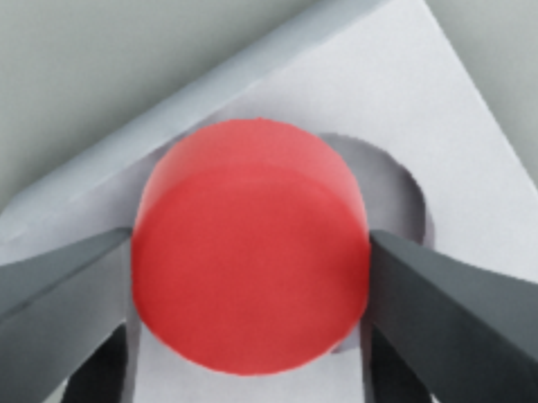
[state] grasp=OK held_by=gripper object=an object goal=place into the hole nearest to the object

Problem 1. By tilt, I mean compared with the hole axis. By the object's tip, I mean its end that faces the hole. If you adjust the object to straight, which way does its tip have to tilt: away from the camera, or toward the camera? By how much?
Away from the camera, 6 degrees

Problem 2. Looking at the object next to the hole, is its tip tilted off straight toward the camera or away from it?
Its tip is tilted off toward the camera.

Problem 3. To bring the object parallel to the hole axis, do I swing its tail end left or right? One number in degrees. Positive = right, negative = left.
1

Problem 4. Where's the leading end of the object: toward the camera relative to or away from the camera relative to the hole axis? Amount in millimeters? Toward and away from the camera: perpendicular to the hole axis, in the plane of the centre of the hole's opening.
Toward, 5.8 mm

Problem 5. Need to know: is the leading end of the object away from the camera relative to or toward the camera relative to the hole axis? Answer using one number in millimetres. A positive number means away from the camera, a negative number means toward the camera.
-5.8
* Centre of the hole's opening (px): [316, 247]
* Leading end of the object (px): [252, 223]
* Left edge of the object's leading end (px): [139, 227]
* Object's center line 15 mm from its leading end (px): [250, 278]
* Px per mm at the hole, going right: 7.1
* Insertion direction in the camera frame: [-0.01, -0.30, 0.95]
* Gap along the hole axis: 4.5 mm
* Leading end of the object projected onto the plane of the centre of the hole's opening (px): [252, 211]
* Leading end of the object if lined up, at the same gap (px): [317, 259]
